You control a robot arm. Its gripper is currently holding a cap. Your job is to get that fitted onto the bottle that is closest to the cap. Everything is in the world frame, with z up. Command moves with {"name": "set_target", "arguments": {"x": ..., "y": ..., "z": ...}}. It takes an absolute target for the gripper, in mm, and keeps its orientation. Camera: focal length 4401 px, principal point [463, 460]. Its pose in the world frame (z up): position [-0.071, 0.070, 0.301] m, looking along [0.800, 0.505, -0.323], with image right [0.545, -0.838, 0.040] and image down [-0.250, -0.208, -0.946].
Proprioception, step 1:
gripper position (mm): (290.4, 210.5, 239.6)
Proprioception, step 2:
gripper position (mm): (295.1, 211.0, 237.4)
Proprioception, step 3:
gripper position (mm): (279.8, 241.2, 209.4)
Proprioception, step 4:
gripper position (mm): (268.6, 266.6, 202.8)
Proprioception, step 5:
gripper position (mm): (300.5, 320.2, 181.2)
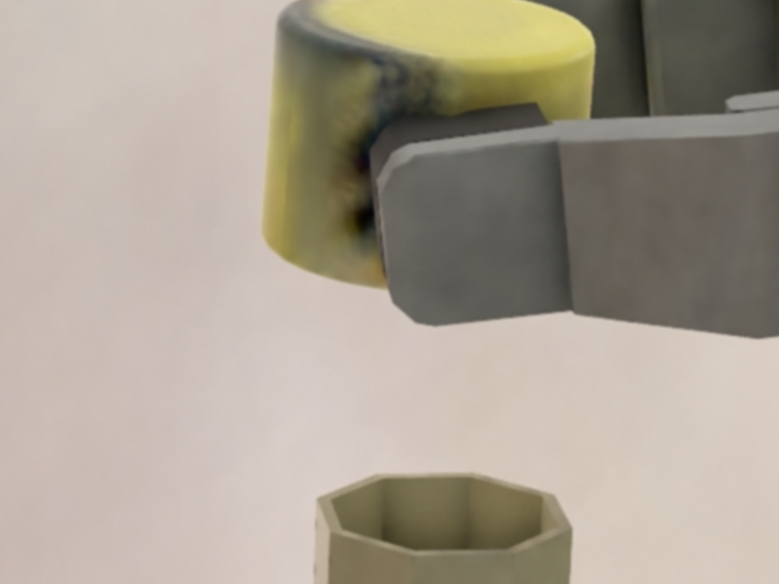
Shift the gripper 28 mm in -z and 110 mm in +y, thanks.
{"name": "set_target", "arguments": {"x": 300.5, "y": 430.2, "z": 153.2}}
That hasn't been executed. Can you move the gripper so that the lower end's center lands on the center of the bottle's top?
{"name": "set_target", "arguments": {"x": 303.1, "y": 317.5, "z": 151.5}}
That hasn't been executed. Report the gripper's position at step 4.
(268.6, 266.6, 202.8)
